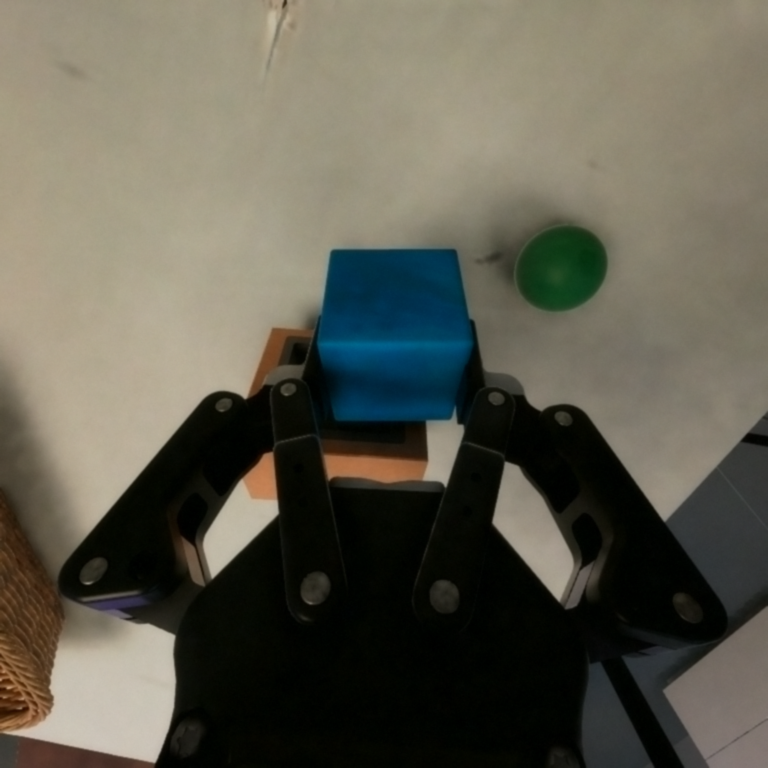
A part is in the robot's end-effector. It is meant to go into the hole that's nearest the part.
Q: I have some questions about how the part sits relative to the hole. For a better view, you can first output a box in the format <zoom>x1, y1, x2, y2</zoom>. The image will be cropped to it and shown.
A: <zoom>200, 230, 570, 600</zoom>
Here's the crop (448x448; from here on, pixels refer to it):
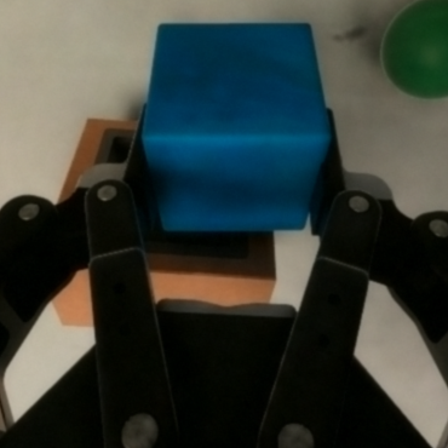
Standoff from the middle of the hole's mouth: 9 mm
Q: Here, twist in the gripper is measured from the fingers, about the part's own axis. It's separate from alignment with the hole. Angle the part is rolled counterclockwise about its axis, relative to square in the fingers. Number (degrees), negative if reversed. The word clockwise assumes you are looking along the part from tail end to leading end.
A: +3.1
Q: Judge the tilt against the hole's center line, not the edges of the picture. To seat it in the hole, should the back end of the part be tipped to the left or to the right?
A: right
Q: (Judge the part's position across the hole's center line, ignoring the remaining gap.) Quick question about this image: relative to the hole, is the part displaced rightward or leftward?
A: It's displaced rightward.
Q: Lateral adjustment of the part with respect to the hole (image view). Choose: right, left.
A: Left
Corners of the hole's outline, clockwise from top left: (114, 136), (236, 145), (235, 247), (85, 237)
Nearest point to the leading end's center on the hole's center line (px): (168, 170)
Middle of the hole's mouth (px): (168, 186)
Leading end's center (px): (233, 175)
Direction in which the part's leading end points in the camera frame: [0.01, 0.57, 0.82]
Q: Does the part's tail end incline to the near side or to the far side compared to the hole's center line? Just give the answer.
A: Near side
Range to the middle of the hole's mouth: 17.5 cm
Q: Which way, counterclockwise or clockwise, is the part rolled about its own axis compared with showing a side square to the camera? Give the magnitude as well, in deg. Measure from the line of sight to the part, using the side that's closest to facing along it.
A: 1.7° counterclockwise
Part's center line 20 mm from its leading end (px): (233, 140)
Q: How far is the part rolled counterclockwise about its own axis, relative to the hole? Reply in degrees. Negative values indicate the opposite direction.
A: +1.8
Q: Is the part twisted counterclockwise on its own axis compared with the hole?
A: Yes
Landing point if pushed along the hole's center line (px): (230, 190)
